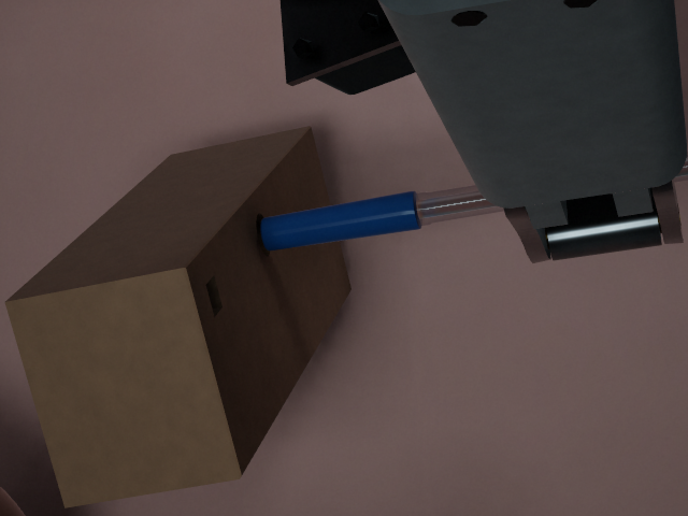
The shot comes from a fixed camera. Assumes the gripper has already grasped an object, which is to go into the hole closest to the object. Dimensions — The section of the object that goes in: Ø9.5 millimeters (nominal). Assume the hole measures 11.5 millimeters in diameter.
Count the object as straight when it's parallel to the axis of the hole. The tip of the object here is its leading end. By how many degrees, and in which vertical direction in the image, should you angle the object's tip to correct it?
2° down

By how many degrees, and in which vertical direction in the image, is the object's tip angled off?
2° up

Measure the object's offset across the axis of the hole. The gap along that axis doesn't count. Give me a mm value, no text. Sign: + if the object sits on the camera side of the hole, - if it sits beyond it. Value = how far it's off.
6.7

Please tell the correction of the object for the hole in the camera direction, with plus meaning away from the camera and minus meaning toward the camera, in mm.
+6.7 mm
